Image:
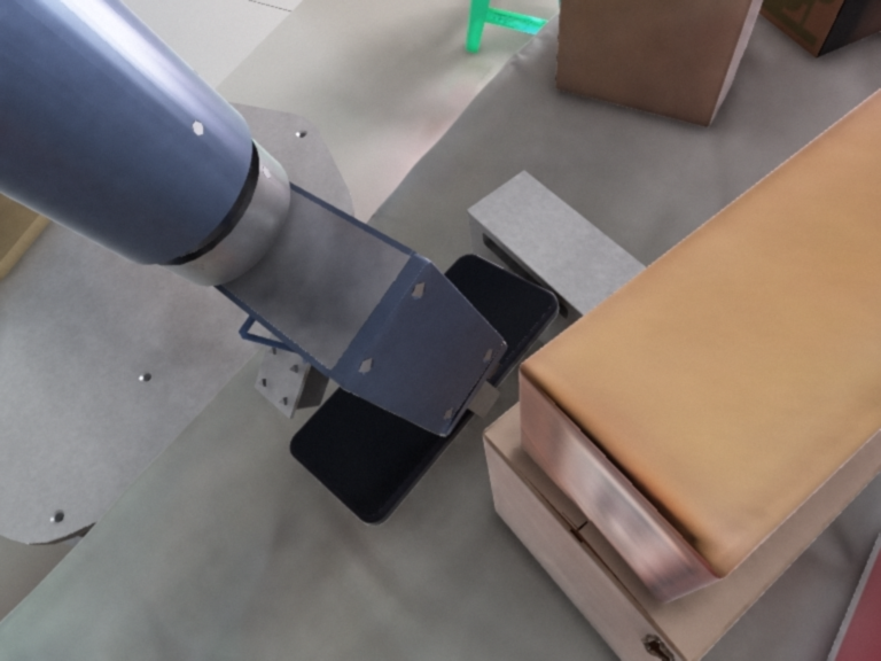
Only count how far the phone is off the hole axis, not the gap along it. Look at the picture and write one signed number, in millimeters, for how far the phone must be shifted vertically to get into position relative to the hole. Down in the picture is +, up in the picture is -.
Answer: +2.7 mm
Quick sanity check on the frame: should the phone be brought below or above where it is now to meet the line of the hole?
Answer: Below
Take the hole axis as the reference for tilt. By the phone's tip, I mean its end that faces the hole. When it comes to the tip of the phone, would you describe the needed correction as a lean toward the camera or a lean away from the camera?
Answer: Toward
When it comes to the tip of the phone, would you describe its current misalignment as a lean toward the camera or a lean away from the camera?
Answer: Away
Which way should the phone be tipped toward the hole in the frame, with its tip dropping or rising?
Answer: dropping
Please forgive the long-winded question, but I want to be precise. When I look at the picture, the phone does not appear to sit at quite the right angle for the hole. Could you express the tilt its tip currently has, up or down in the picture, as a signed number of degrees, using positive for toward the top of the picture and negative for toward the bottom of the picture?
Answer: +11°
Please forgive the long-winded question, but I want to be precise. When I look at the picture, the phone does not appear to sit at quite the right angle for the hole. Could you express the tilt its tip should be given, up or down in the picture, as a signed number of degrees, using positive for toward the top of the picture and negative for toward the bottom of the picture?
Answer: -11°
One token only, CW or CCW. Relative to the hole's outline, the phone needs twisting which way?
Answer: CW
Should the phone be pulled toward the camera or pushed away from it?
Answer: pushed
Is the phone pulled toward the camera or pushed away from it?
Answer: pulled
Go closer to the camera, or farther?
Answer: Farther.
